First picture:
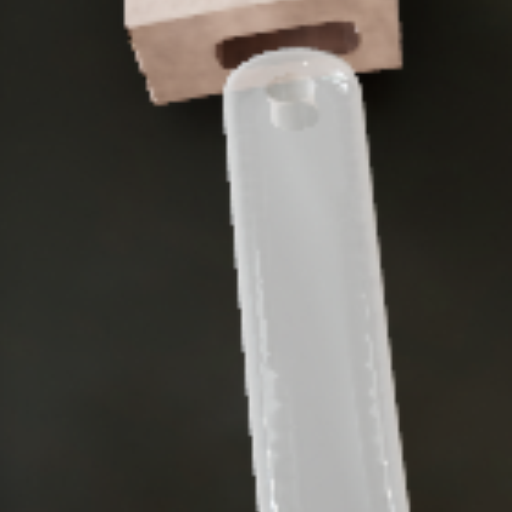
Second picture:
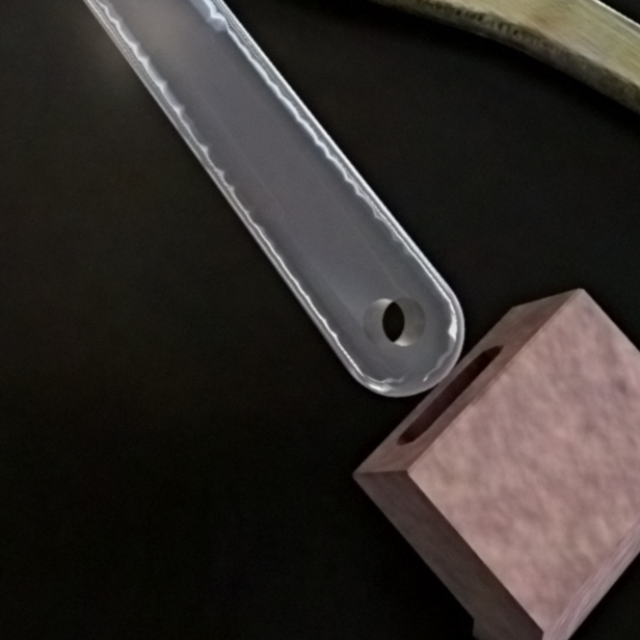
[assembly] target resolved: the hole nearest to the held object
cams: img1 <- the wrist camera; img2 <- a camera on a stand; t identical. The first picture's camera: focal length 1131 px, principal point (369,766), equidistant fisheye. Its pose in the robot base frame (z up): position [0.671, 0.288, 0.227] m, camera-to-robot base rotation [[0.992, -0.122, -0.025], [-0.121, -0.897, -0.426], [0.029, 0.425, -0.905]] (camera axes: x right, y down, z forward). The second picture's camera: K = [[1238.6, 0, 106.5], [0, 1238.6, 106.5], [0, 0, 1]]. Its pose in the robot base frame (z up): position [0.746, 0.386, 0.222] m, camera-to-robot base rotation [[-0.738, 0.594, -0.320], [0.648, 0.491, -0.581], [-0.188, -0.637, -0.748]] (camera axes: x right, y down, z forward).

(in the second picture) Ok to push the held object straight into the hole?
Not yet. Tilt the held object's tail end 3° left and 8° to the far side, pivoting on its leading end. Turn it 3° counterclockwise, as seen from its tail end. Then slide it straight in.
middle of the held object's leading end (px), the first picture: (287,57)
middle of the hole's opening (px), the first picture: (287,45)
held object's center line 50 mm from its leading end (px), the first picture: (311,274)
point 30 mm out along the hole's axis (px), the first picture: (304,180)
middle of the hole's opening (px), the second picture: (449,394)
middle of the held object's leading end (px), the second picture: (438,380)
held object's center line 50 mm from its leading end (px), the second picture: (251,137)
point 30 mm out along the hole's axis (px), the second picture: (326,253)
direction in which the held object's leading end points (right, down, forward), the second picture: [0.61, 0.79, 0.04]
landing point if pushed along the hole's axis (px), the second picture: (450,393)
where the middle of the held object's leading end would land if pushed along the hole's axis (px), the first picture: (286,46)
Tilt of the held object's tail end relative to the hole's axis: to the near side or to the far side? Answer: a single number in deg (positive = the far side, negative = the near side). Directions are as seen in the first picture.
-9
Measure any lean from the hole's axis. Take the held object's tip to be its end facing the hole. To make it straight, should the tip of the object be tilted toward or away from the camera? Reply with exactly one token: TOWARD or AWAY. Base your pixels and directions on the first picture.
TOWARD
